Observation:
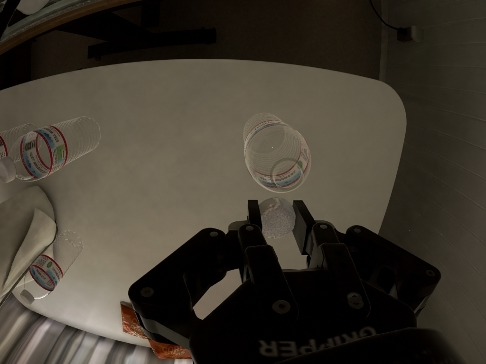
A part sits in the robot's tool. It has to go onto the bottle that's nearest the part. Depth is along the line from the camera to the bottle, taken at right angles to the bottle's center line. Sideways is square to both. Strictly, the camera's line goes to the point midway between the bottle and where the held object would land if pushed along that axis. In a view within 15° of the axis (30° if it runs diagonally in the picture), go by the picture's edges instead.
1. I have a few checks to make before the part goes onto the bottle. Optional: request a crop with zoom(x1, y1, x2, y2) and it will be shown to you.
zoom(190, 150, 300, 260)
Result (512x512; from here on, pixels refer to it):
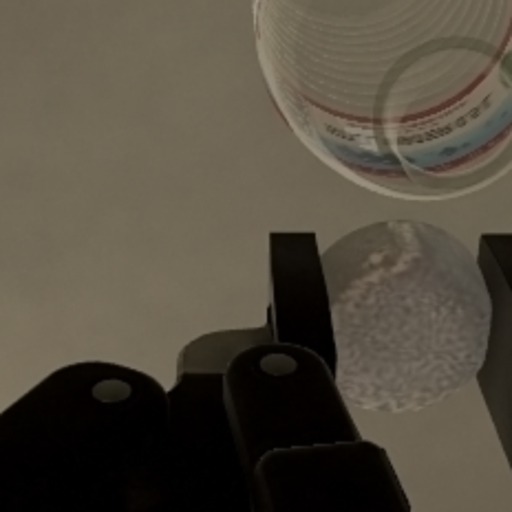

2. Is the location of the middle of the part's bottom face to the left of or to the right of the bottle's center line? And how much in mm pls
left, 19.9 mm

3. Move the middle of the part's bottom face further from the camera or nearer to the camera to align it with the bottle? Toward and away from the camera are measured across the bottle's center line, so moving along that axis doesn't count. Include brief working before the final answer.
Leading end at (392, 300), bottle at (465, 138)
Gap along the axis ≈ 16.8 mm
Pushed straight on, it lands at (379, 250)
Its miss has a component of 73.0 px further from the camera
Scale that way ≈ 5.42 px/mm
Offset = 73.0 / 5.42 = 13.5 mm
Final answer: nearer
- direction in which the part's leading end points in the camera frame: [-0.02, -0.39, 0.92]
